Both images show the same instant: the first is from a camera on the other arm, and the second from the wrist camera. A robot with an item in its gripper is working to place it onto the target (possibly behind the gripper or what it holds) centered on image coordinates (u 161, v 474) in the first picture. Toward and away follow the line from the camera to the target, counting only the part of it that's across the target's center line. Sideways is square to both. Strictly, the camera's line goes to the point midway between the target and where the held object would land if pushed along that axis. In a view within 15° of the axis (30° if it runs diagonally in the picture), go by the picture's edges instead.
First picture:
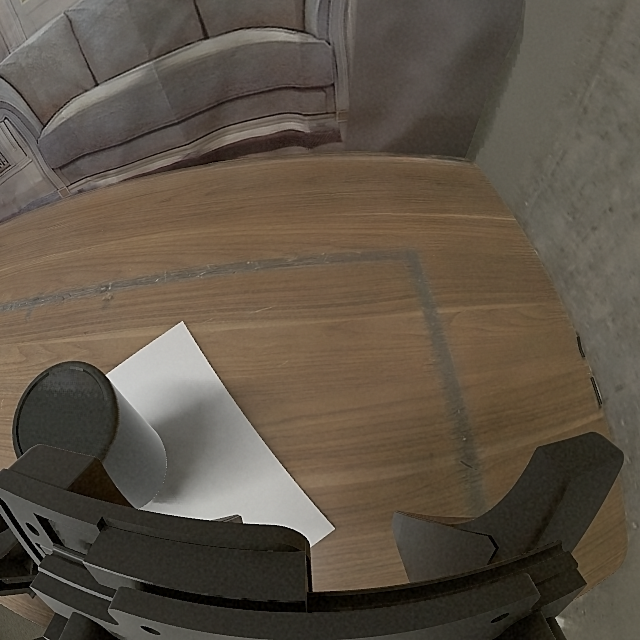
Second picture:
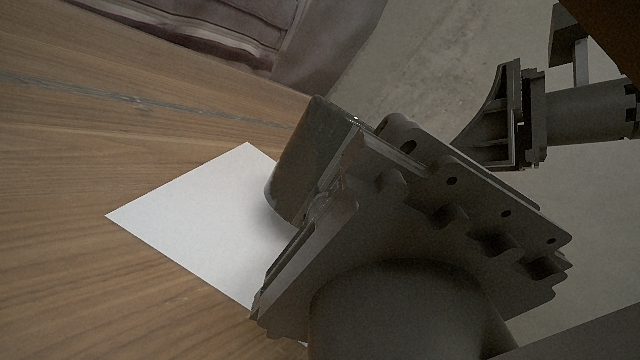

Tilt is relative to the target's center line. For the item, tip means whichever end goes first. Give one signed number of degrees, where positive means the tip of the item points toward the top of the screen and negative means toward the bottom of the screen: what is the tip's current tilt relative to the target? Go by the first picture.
-9.5

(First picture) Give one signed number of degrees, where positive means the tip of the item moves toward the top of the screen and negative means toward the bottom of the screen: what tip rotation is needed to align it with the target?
9.5

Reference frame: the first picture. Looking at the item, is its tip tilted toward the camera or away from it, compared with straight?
away

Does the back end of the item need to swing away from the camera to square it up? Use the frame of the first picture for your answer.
Yes

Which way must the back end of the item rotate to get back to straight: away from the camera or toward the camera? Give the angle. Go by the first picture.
Away from the camera, 5.0°

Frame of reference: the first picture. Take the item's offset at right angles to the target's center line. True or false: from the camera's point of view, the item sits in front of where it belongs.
False

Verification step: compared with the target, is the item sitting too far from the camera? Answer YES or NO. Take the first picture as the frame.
YES

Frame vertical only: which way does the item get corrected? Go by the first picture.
Toward the bottom

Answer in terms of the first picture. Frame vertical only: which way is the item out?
Toward the top

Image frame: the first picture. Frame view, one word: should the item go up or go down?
down
